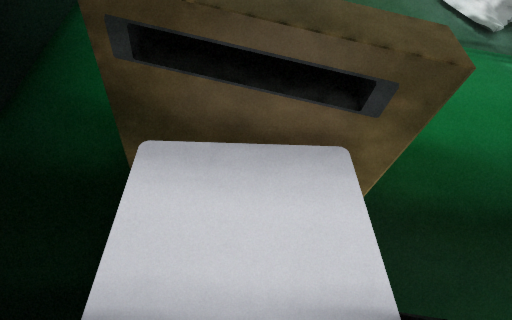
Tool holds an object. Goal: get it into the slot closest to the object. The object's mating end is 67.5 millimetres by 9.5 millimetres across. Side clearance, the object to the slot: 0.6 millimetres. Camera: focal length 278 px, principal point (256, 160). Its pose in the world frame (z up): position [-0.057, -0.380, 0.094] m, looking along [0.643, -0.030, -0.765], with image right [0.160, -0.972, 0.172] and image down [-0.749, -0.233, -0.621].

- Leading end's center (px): (246, 152)
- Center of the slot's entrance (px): (250, 69)
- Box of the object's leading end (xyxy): [142, 139, 346, 163]
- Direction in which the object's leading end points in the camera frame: [-0.02, -0.77, 0.63]
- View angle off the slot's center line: 33 deg
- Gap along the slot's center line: 7.4 mm
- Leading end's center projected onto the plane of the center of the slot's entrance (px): (249, 136)
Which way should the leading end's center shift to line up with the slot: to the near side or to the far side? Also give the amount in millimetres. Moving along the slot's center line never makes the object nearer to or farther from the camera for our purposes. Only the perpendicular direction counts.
26.0 mm to the near side
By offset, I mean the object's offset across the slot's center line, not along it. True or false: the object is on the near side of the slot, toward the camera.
False
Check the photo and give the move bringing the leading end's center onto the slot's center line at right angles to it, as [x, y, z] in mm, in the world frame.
[0.0, 3.8, 26.1]
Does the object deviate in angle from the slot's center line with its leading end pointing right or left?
Left
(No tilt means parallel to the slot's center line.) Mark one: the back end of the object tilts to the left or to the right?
right
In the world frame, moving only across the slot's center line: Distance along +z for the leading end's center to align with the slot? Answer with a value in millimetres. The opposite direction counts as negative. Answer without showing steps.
26.1
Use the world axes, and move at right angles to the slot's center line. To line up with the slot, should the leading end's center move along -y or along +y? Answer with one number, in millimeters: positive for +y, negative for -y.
3.8
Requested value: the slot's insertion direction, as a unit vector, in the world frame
[1.00, 0.01, 0.00]
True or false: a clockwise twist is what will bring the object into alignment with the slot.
True
